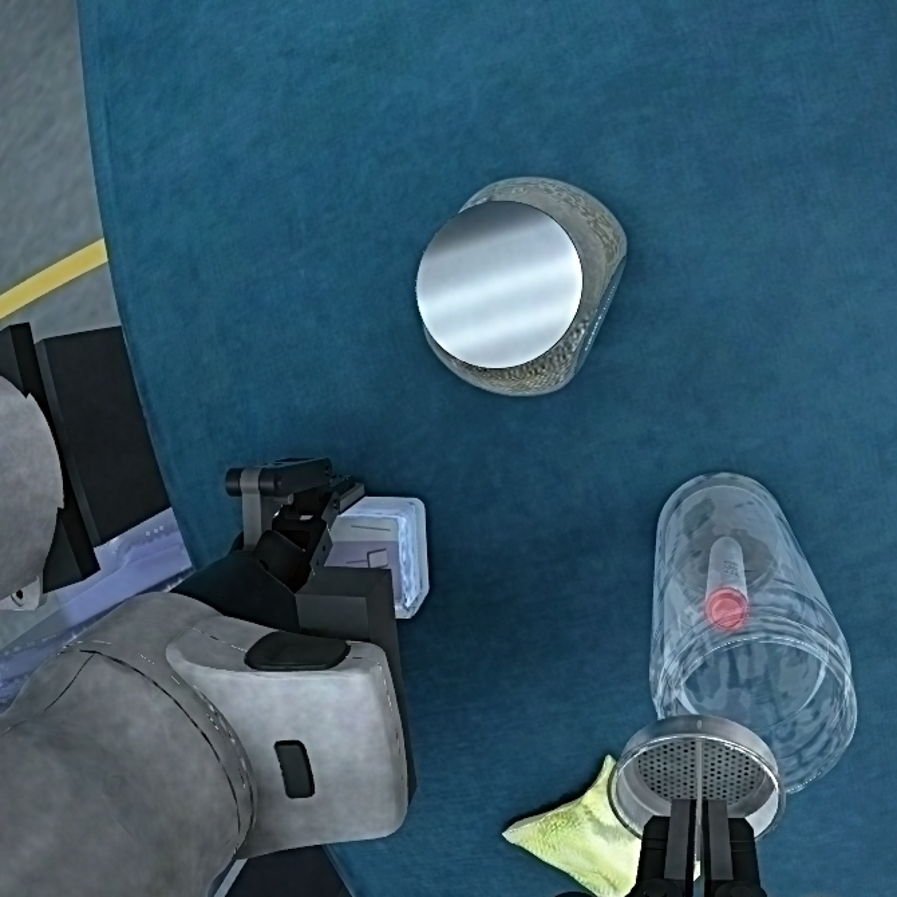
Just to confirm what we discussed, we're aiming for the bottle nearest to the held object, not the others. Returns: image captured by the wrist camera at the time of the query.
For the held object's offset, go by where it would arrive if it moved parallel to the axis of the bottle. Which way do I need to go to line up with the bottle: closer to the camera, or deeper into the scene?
Closer to the camera.
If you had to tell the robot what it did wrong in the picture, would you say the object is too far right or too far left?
I'd say it's too far left.
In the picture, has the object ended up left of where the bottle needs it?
Yes
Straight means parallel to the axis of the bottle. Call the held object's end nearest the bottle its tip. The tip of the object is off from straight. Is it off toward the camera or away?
toward
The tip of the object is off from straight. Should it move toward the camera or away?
away
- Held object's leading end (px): (699, 767)
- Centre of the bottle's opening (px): (760, 723)
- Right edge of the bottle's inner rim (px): (848, 711)
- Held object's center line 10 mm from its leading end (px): (696, 792)
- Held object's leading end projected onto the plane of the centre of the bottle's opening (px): (698, 756)
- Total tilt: 11°
